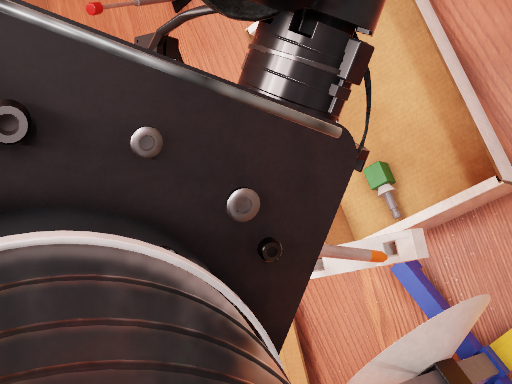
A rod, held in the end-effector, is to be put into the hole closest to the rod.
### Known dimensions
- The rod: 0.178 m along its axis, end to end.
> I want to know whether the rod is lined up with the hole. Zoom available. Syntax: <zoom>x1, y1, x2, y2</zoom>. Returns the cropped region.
<zoom>330, 220, 430, 320</zoom>
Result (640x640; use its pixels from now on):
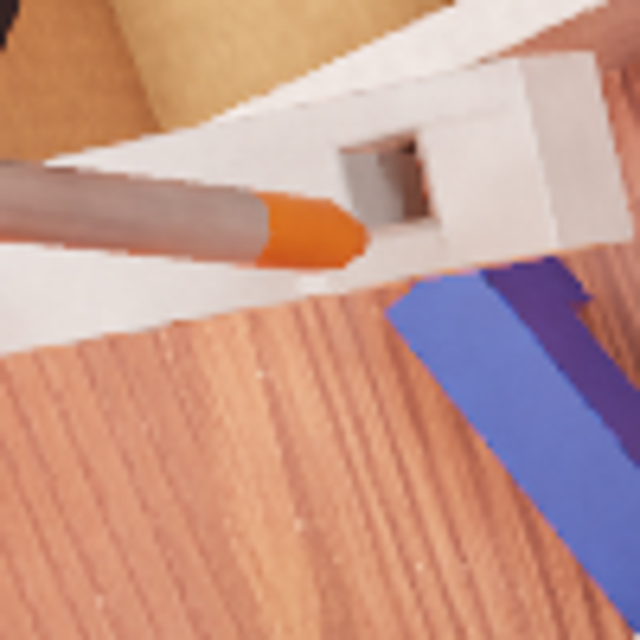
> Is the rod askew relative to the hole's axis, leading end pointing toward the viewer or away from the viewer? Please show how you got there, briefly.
If it were straight, the rod would be seen about 25° from end-on
It's seen about 34° from end-on
Its rear end leans 34 - 25 = 9° away from the viewer, so its leading end points toward the viewer
=> Toward
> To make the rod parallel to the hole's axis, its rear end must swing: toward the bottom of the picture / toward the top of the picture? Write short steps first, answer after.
Leading end at (355, 239)
30 mm back along its center line: (95, 210)
If it were straight, that would be at (152, 254)
The difference has a component of 46.4 px toward the top of the picture
At about 15.49 px/mm, that's 46.4 / 15.49 = 3.0 mm
Its rear end leans asin(3.0 / 30) = 6° that way, so its leading end points toward the bottom of the picture
=> Down
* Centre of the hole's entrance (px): (383, 186)
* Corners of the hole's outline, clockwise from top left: (334, 151), (414, 134), (433, 221), (352, 238)
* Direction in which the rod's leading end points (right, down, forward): [0.71, 0.14, 0.69]
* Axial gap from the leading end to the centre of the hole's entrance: 4.3 mm
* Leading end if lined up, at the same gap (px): (356, 187)
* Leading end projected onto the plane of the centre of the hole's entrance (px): (382, 238)
